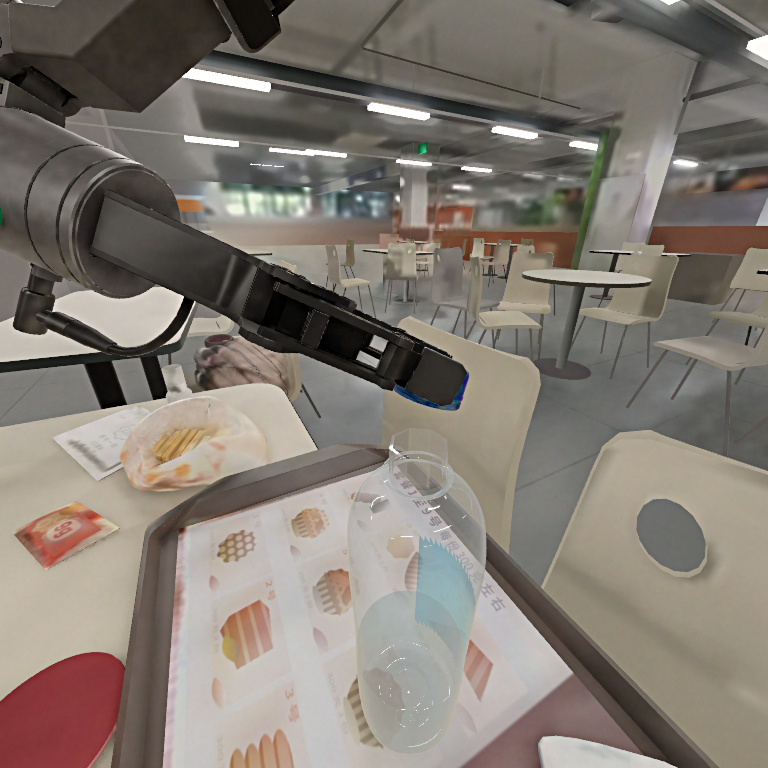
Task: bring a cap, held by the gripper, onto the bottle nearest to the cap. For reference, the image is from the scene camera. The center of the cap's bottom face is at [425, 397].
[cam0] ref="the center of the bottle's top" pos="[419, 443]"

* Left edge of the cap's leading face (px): [392, 387]
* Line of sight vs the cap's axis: 78°
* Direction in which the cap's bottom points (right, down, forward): [-0.27, 0.94, 0.20]
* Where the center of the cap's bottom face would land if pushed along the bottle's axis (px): [424, 423]
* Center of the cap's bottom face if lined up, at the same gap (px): [420, 415]
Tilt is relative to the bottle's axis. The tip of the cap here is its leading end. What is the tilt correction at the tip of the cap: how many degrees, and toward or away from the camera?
14° away from the camera
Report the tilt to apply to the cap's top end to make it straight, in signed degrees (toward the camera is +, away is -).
+14°
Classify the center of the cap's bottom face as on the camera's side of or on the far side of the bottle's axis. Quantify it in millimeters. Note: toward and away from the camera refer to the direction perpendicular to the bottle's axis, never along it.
16.8 mm to the far side
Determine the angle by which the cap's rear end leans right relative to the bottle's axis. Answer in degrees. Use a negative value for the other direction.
+14
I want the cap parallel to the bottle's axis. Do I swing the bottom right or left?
Right
